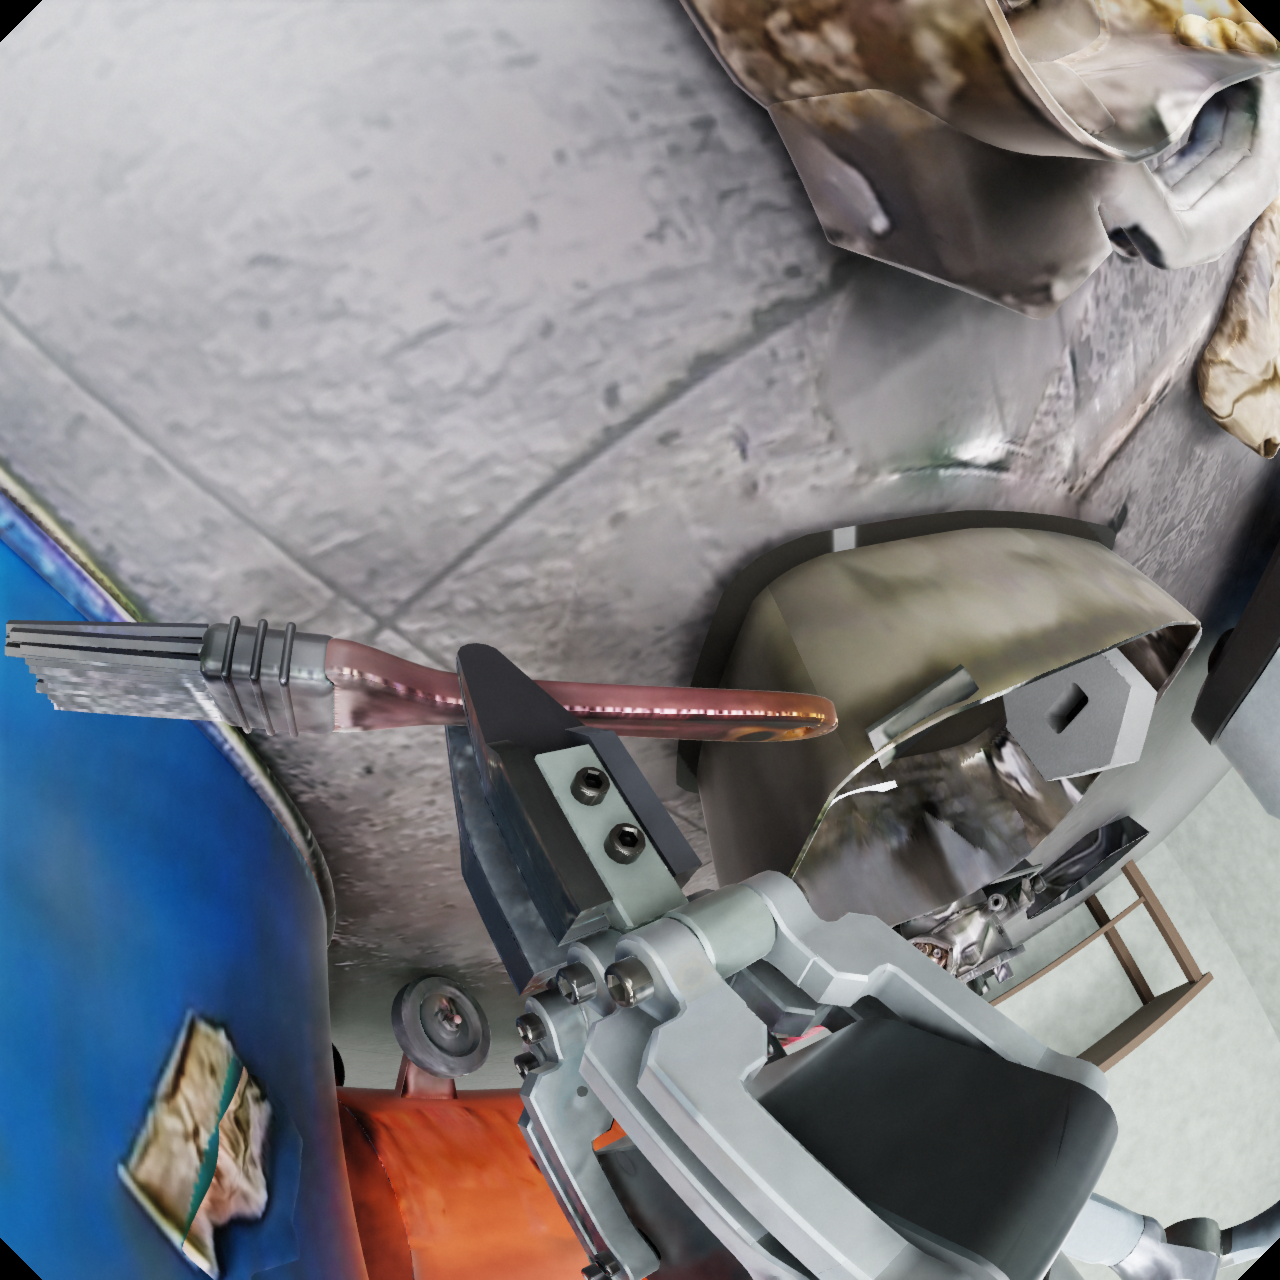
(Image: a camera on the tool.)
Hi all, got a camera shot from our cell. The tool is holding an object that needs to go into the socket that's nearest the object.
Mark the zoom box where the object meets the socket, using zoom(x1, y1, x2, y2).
zoom(470, 390, 1230, 1150)
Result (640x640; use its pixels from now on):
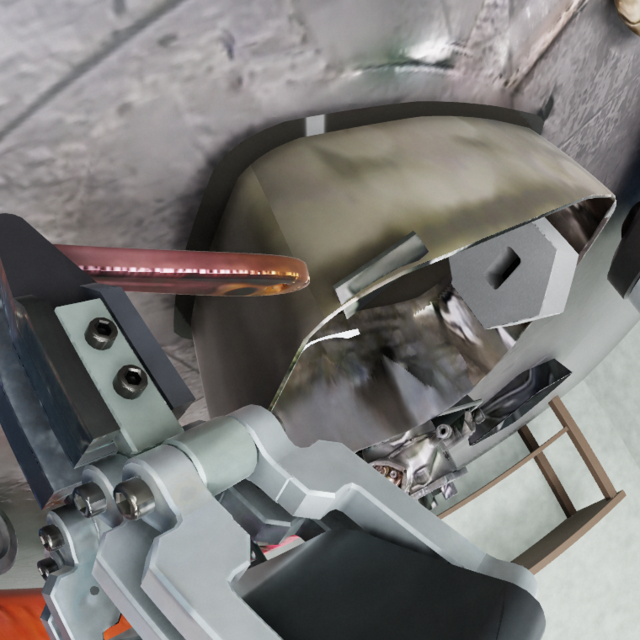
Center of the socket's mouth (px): [501, 268]
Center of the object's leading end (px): [303, 277]
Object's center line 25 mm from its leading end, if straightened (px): [242, 273]
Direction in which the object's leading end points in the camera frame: [0.89, 0.10, 0.45]

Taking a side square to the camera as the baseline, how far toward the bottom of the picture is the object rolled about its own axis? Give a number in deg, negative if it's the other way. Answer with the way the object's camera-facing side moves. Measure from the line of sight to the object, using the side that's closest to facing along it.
-22
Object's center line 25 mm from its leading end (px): [242, 275]

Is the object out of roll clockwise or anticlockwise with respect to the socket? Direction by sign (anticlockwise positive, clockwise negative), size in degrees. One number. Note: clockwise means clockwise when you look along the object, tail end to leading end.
-22

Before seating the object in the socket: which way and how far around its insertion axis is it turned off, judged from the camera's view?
clockwise 22°
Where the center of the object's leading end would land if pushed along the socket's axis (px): [501, 286]
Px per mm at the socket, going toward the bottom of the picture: 1.8

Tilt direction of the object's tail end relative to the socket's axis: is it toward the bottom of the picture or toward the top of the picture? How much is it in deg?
1 deg down

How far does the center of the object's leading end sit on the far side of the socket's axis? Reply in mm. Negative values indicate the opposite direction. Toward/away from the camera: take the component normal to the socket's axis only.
-0.4

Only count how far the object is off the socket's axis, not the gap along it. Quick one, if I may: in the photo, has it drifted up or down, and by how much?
Down, 9.9 mm

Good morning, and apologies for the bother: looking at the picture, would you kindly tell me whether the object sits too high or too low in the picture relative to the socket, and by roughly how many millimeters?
Too low, by 9.9 mm

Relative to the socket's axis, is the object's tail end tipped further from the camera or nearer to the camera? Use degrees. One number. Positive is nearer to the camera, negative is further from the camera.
0
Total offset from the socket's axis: 9.9 mm
